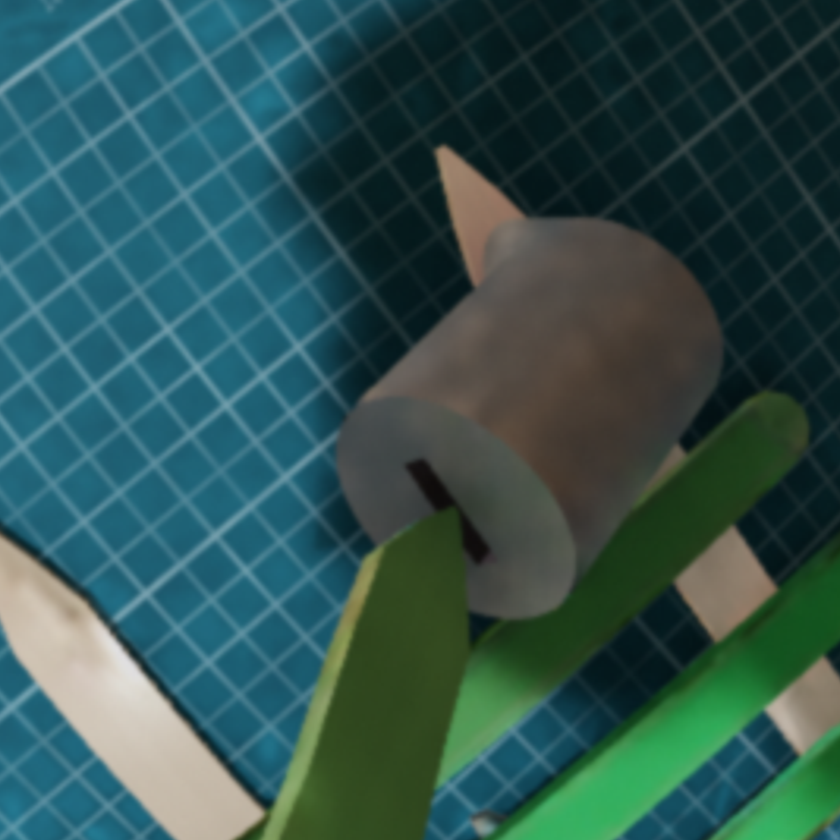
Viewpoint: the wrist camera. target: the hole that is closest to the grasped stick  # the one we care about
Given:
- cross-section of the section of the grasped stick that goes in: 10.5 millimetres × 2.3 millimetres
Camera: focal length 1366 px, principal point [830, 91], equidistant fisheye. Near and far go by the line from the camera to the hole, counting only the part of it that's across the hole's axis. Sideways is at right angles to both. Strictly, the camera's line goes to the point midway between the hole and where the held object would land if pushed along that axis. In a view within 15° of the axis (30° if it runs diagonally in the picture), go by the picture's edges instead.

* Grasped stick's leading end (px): [447, 514]
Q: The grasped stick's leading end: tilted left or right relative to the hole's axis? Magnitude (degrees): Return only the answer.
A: Left, 10°
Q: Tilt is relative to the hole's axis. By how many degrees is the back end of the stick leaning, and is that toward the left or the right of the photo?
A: 10°, toward the right.
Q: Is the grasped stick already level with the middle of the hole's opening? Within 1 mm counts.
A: Yes
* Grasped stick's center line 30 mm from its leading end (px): [371, 727]
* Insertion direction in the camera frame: [0.32, -0.38, 0.87]
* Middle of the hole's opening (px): [450, 513]
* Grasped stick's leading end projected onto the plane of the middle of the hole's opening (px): [452, 508]
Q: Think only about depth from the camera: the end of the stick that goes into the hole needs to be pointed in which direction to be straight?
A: Toward the camera
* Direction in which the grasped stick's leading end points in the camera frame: [-0.09, -0.18, 0.98]
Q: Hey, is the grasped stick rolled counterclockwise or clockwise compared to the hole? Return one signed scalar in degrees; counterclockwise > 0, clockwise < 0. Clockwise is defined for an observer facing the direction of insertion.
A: 2
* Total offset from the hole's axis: 0.7 mm
